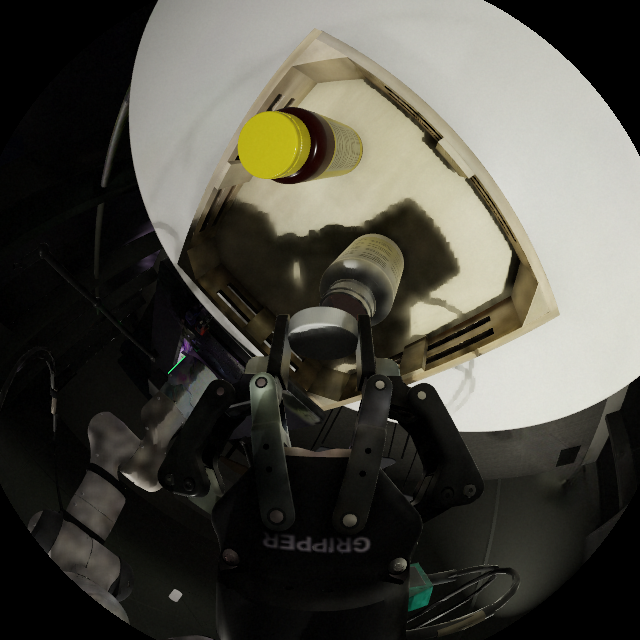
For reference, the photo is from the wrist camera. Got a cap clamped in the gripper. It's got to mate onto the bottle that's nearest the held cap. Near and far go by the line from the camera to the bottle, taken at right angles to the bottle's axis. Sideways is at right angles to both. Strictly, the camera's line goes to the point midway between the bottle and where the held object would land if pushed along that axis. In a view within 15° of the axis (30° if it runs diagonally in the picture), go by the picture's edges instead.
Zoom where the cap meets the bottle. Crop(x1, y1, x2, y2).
crop(270, 270, 400, 400)
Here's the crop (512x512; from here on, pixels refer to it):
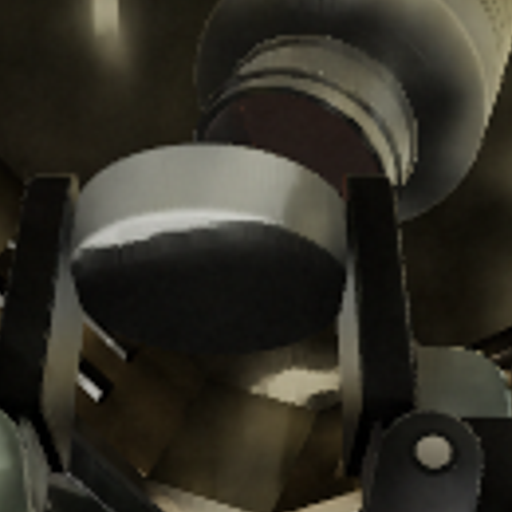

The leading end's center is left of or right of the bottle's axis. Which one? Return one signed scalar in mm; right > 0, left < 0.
-6

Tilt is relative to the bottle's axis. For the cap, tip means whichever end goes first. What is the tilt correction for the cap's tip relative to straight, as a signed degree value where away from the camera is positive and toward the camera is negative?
+10°

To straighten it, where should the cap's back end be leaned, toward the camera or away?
It should be leaned toward the camera.

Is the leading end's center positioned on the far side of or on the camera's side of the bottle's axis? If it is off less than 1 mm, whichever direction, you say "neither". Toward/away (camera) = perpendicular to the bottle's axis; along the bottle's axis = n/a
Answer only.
Camera's side
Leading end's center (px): (212, 228)
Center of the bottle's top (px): (288, 178)
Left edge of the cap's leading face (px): (76, 199)
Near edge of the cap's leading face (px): (269, 151)
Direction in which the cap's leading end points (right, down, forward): [0.06, -0.82, 0.57]
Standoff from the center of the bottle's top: 24 mm
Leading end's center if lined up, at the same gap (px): (235, 264)
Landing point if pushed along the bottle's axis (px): (267, 144)
